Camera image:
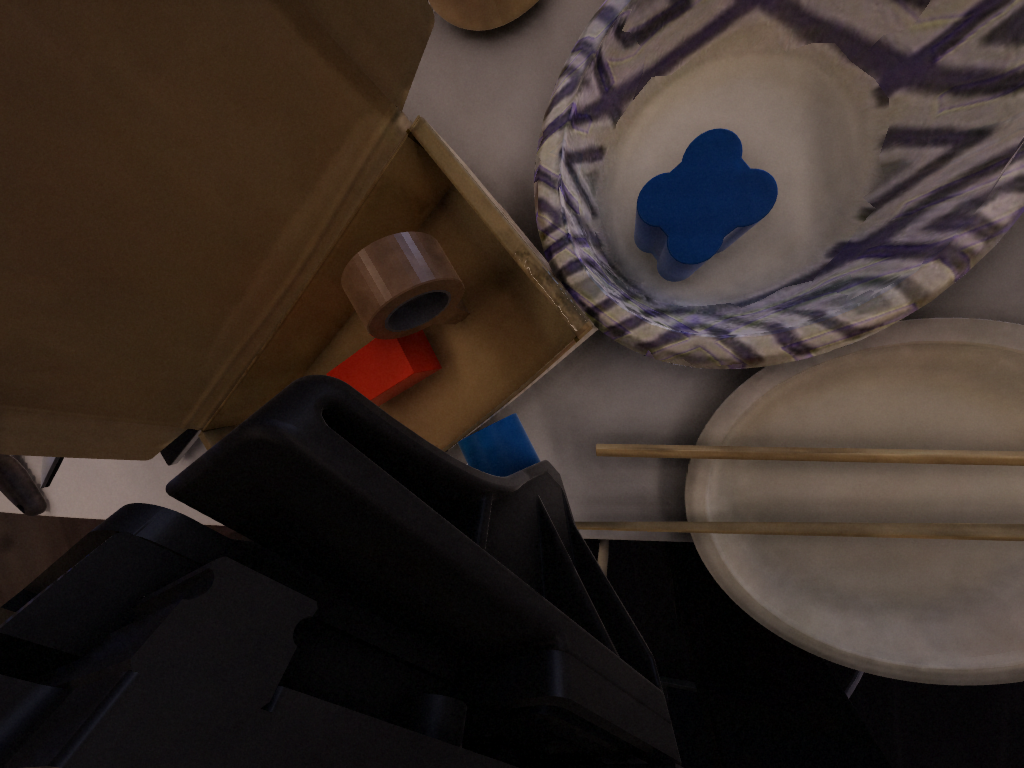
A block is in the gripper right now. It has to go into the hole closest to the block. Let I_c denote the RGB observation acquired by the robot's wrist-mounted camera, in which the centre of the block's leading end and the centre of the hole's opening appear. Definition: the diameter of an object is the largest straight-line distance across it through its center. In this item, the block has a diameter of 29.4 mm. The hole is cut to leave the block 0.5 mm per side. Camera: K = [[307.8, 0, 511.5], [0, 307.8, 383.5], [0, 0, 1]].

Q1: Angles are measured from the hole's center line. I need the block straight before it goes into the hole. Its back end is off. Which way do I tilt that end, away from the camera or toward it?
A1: Away from the camera.

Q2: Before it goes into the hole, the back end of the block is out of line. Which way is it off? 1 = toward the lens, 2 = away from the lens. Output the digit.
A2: 1

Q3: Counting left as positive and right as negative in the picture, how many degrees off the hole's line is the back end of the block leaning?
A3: 4.1°
